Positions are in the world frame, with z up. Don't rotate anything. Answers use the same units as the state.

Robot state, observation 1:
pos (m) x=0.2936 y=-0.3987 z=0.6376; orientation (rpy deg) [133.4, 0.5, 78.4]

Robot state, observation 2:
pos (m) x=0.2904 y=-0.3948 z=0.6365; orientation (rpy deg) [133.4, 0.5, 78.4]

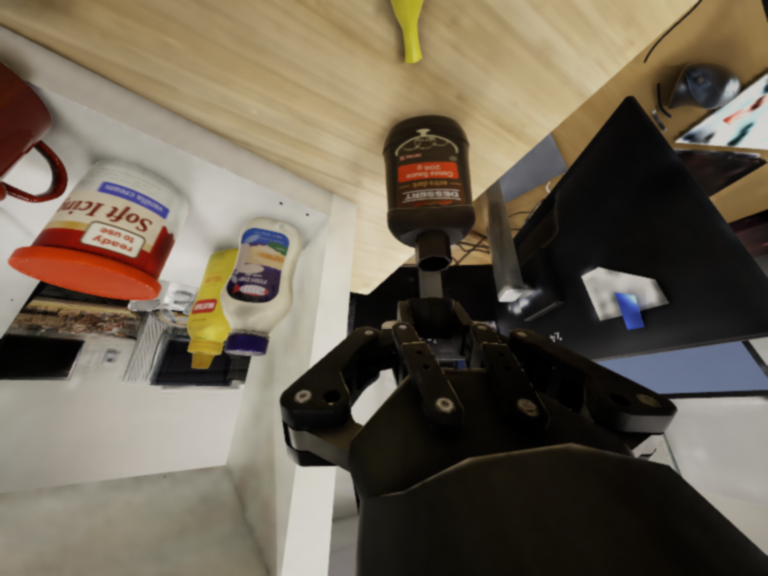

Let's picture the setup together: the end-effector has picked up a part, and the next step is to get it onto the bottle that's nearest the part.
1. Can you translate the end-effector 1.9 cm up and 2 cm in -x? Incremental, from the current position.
x=-0.0200 y=0.0000 z=0.0190
